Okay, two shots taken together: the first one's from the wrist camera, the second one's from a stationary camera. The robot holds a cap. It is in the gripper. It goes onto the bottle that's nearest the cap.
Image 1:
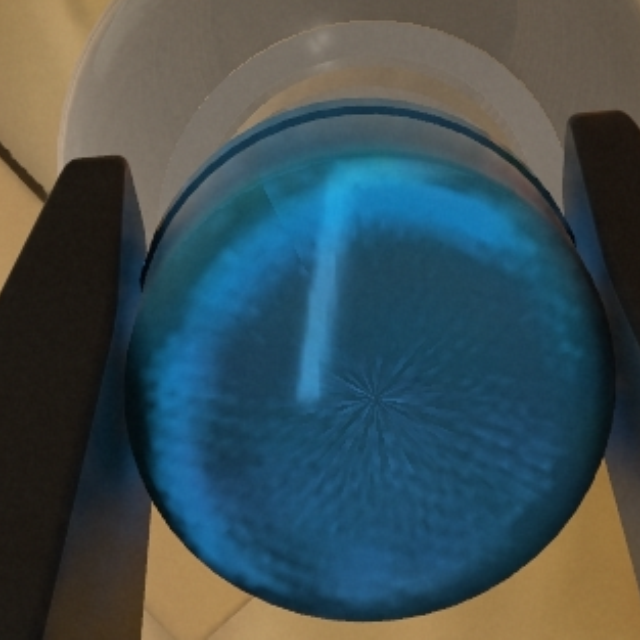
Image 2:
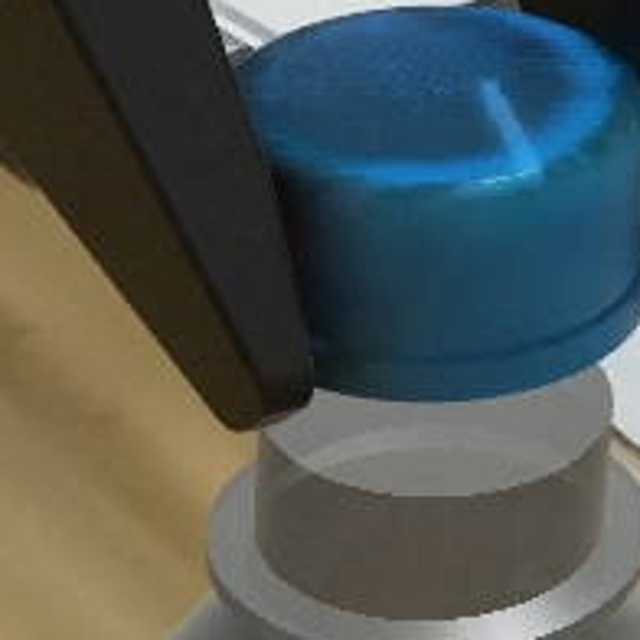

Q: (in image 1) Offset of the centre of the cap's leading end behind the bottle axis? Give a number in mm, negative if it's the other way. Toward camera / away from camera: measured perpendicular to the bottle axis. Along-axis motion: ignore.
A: 2
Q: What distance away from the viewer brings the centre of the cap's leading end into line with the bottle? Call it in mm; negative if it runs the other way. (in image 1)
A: -2
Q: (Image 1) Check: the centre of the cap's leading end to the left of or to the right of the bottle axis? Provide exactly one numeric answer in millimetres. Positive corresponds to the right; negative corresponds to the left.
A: -1
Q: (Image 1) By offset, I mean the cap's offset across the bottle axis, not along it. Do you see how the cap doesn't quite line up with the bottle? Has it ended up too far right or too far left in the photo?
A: It's ended up too far left.
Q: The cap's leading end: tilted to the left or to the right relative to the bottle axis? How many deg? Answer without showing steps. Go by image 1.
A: 0°
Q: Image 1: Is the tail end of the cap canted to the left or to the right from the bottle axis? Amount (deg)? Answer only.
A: 0°
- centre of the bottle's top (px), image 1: (365, 255)
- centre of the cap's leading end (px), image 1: (363, 319)
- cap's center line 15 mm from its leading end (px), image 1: (375, 392)
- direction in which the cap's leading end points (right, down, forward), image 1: [-0.07, -0.16, 0.98]
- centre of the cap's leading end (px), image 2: (429, 287)
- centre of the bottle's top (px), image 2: (435, 398)
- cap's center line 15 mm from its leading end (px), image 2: (426, 103)
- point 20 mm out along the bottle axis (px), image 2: (433, 157)
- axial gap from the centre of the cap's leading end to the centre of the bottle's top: 8 mm
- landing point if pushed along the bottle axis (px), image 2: (430, 381)
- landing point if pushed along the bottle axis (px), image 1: (358, 286)
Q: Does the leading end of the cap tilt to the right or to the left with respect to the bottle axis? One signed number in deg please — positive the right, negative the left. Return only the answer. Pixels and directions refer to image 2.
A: 0
